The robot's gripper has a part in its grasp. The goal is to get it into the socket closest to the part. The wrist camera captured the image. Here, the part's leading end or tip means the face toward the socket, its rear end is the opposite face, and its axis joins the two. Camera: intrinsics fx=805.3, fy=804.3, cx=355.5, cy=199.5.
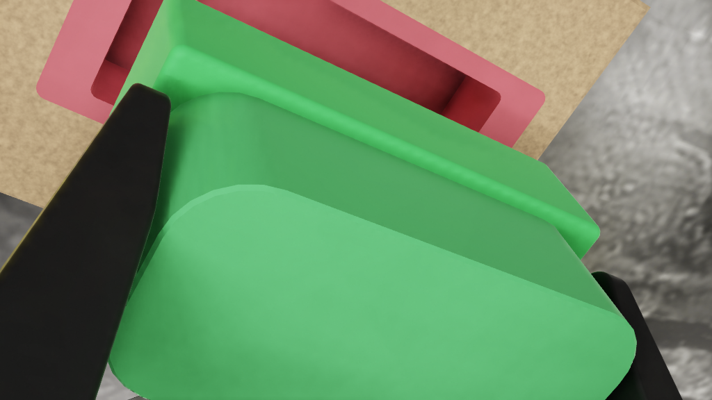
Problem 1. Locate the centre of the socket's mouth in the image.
(305, 94)

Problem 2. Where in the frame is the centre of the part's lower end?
(328, 177)

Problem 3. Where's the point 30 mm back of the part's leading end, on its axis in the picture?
(379, 309)

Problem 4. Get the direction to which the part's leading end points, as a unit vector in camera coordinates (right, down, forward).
[-0.23, -0.53, 0.82]

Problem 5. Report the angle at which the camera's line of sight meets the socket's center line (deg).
24°

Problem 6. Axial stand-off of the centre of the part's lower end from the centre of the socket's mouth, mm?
27.9 mm

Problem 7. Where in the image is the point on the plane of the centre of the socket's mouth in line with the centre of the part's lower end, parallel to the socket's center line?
(307, 102)

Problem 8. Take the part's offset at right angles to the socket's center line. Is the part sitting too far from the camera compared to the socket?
Yes

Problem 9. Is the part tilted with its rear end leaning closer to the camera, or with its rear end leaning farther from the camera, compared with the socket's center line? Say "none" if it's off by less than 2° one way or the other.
Farther

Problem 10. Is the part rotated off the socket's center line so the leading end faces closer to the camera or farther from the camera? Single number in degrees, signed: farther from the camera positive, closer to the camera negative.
-3

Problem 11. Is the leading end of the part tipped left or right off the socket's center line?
Left

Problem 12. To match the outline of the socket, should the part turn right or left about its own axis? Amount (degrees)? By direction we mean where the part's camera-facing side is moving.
Right, 1°
